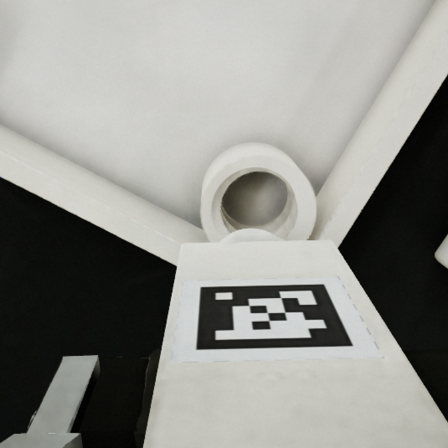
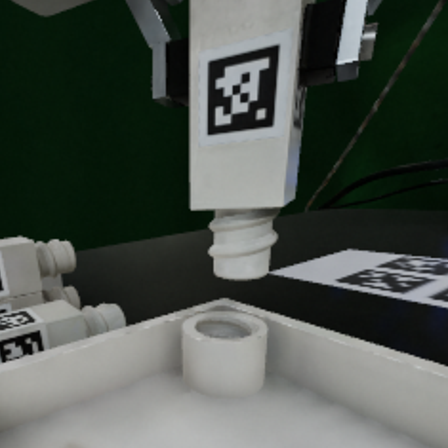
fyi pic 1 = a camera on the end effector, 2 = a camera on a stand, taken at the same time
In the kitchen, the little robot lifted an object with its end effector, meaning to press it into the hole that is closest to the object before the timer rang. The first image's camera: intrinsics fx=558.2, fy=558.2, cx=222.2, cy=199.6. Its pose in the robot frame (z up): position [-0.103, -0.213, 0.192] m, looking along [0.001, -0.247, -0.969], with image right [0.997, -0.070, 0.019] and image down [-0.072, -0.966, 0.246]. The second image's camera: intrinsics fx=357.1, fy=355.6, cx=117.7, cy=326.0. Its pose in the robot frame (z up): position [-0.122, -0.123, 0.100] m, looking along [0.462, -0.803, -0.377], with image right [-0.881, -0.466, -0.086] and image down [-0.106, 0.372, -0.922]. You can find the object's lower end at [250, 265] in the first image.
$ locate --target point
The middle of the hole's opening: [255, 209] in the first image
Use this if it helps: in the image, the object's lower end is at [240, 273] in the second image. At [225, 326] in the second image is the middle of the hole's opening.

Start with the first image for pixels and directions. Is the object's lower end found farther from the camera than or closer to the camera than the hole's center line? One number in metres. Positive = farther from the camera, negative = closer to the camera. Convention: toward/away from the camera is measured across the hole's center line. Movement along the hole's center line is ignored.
0.0083
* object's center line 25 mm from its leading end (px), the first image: [257, 309]
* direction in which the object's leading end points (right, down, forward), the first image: [-0.01, -0.25, 0.97]
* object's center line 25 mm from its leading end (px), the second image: [243, 206]
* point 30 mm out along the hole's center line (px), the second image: [227, 249]
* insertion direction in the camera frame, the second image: [0.09, 0.92, 0.38]
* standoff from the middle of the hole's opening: 0.0189 m
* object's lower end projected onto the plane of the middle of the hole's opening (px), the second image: [238, 319]
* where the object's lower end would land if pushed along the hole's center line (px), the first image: [245, 241]
